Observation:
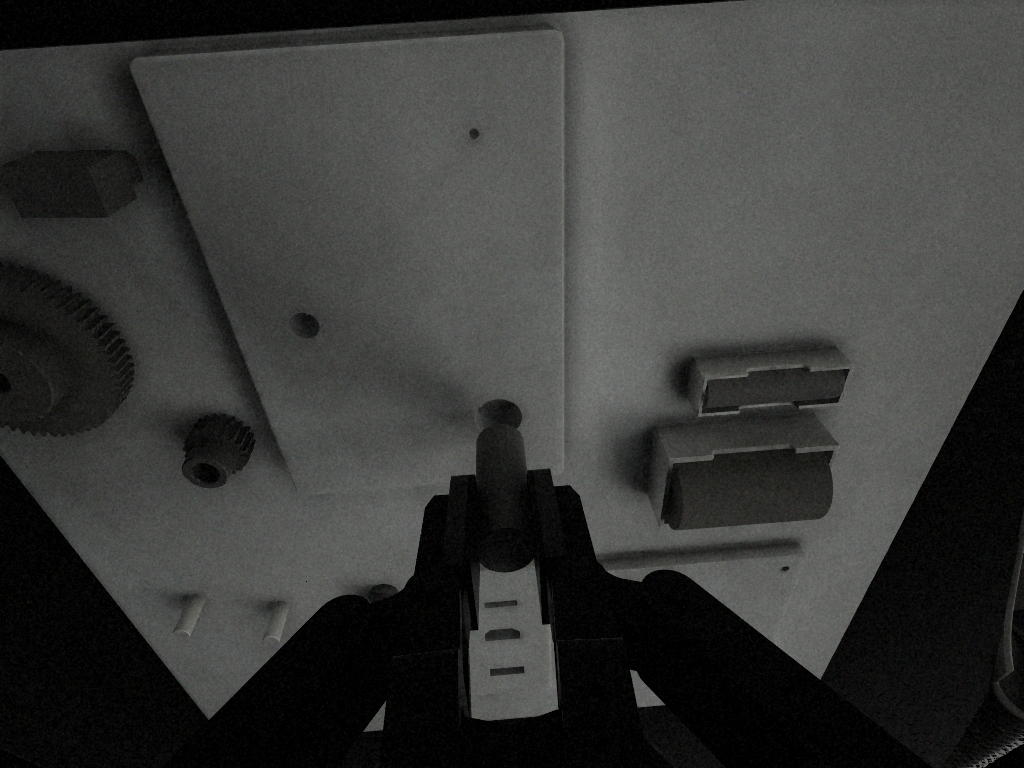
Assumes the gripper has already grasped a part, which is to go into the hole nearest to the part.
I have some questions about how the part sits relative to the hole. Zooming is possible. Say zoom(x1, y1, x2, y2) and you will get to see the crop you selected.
zoom(330, 330, 620, 620)
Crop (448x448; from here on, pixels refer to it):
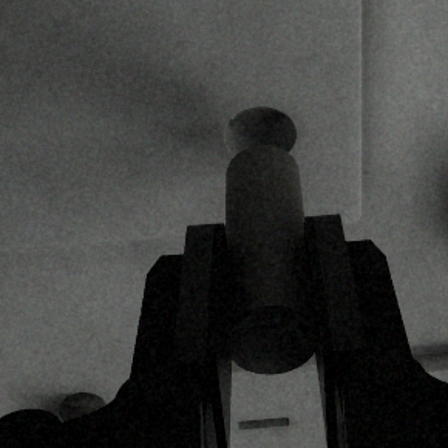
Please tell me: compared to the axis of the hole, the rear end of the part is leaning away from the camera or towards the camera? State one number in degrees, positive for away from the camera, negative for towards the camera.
-6.2
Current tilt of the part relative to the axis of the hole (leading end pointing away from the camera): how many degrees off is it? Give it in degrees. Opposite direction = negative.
6.2
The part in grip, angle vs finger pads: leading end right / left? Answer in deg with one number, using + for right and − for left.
0.0
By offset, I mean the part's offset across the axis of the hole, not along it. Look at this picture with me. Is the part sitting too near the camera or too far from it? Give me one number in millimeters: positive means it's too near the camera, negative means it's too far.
+2 mm
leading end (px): (262, 174)
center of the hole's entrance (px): (260, 136)
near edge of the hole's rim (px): (258, 107)
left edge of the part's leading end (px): (226, 176)
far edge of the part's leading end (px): (264, 204)
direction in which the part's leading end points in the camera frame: [-0.05, -0.49, 0.87]
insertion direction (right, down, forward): [-0.06, -0.58, 0.81]
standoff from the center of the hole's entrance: 16 mm
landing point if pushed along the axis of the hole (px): (260, 130)
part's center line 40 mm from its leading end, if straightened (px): (272, 321)
